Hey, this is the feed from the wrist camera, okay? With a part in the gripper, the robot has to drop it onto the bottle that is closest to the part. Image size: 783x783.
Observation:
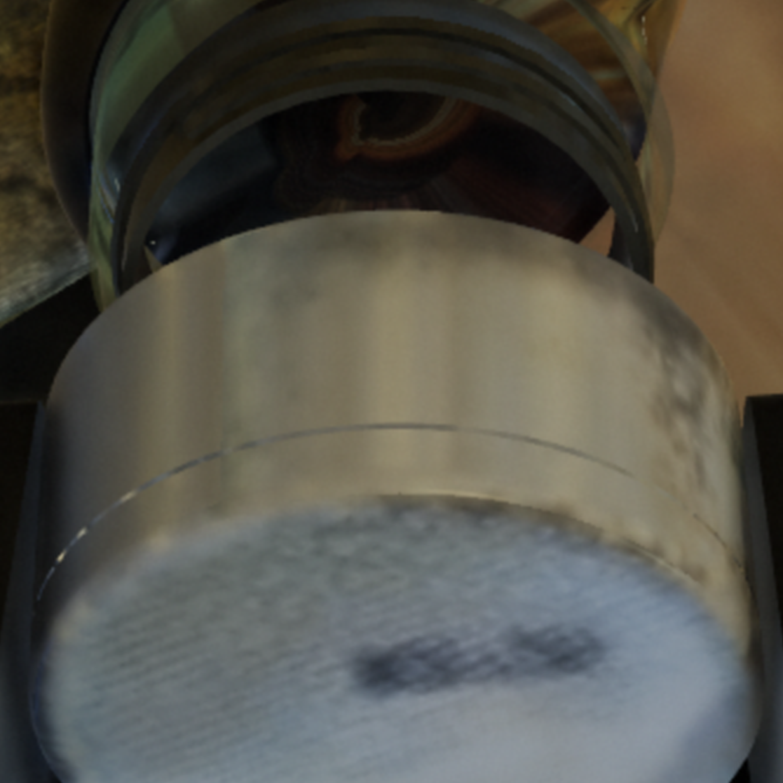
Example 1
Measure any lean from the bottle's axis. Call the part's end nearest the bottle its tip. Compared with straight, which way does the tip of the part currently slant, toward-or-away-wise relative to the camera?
Toward the camera
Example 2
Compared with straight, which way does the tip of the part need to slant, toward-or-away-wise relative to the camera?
Away from the camera
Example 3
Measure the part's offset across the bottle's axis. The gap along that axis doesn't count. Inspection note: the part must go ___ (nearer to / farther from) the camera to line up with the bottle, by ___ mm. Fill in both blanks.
Nearer to, 1.6 mm
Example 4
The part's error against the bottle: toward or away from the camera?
Away
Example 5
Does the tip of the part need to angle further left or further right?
Further left
